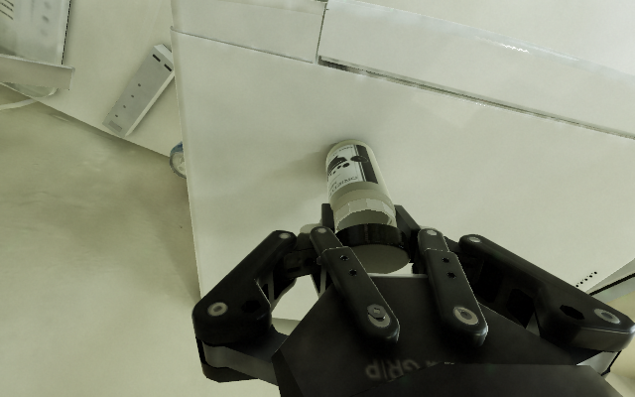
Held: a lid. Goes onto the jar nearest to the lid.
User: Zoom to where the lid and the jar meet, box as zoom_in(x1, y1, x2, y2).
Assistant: zoom_in(280, 170, 410, 300)
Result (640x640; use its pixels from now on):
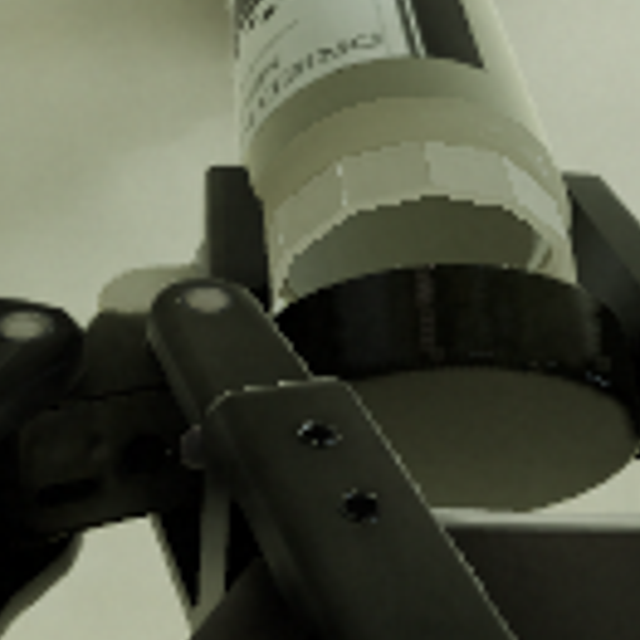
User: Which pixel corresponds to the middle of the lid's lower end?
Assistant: (430, 362)
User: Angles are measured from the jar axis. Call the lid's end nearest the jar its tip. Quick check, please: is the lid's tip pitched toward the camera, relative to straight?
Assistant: Yes
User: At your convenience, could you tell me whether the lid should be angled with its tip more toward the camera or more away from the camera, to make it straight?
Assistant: Away
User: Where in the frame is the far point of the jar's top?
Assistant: (441, 410)
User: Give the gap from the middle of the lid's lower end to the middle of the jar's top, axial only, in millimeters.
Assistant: 6
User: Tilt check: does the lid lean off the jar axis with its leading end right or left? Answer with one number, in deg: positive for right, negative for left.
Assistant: 5
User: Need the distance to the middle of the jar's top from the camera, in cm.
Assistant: 15.4 cm
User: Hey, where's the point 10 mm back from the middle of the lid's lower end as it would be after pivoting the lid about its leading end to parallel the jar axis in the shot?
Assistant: (445, 428)
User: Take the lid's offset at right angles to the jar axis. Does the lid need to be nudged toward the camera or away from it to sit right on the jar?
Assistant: Toward it
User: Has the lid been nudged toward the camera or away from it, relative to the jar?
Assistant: Away from it
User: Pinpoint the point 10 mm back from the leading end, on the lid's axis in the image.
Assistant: (439, 440)
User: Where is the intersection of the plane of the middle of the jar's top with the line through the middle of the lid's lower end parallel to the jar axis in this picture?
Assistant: (422, 324)
